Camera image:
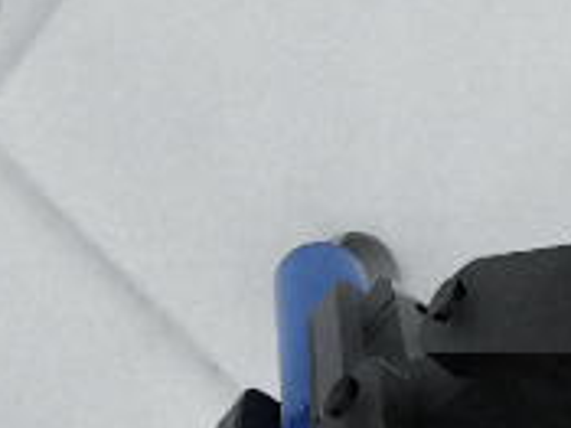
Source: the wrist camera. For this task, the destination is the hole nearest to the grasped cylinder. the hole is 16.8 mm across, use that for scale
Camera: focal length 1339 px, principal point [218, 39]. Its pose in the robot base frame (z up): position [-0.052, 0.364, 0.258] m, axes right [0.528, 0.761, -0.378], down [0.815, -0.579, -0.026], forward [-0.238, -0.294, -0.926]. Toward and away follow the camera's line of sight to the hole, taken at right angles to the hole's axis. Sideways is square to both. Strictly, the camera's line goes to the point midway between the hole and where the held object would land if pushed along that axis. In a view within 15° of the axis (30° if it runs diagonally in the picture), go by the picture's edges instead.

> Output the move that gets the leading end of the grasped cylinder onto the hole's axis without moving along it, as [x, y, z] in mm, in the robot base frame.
[2.0, 0.8, 0.0]
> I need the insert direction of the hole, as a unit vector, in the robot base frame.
[0.00, 0.00, -1.00]
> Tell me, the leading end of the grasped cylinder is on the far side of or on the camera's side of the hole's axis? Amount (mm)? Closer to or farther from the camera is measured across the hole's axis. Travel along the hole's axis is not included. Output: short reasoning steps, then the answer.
Leading end at [319, 283], hole at [355, 278]
Gap along the axis ≈ 15.9 mm
Pushed straight in, it lands at [345, 271]
Its miss has a component of 5.5 px away from the camera
Scale that way ≈ 5.17 px/mm
Offset = 5.5 / 5.17 = 1.1 mm
=> 1.1 mm to the far side
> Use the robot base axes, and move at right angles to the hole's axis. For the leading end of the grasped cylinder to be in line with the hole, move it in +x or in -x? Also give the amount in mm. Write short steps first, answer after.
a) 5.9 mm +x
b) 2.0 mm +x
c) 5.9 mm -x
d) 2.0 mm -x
Move down in the image ≈ 1.9 mm, along [0.99, -0.13, 0.00]
Move away from the camera ≈ -1.1 mm, along [-0.13, -0.99, 0.00]
x: 1.9 × 0.99 + -1.1 × -0.13 = 2.0 mm
=> b
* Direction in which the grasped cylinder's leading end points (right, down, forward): [0.00, -0.25, 0.97]
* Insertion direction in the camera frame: [0.38, 0.03, 0.93]
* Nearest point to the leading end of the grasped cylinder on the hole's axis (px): [328, 291]
